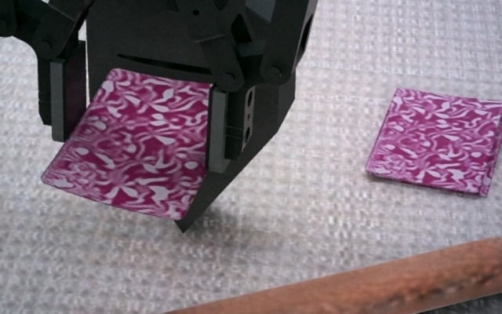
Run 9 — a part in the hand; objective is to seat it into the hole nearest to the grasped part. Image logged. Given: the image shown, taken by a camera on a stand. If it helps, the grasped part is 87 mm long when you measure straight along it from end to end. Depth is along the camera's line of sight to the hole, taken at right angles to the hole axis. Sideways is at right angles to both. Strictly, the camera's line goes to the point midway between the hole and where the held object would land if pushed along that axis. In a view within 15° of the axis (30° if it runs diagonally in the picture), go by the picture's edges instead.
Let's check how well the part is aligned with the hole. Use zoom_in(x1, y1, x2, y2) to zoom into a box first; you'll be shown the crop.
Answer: zoom_in(80, 10, 340, 270)
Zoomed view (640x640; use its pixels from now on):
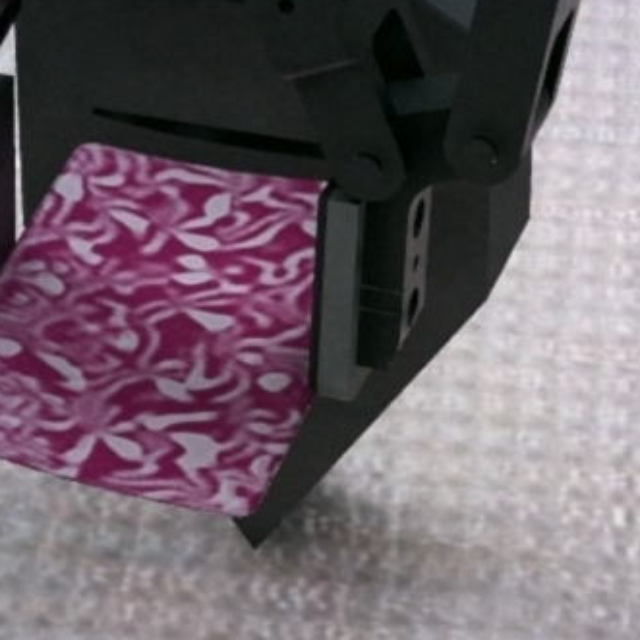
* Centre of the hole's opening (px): [249, 140]
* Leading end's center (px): [240, 166]
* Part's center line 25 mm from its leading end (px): [195, 250]
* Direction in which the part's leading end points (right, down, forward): [0.26, -0.59, 0.76]
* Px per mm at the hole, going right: 5.7
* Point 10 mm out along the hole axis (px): [232, 167]
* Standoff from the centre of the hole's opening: 0.0178 m
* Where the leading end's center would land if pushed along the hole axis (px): [272, 118]
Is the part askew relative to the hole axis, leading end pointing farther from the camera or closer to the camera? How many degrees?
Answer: 4.7 degrees closer
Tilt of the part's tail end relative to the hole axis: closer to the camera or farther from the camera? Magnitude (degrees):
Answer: 4.7 degrees farther
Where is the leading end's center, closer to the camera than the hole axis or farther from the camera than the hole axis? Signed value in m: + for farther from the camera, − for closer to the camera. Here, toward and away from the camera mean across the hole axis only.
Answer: -0.0065
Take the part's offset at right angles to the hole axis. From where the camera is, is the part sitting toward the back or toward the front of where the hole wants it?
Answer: front
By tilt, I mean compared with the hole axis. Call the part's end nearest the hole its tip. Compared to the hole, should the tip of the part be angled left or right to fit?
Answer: Right.
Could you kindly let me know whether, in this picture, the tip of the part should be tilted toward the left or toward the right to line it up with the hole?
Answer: The tip should be tilted toward the right.
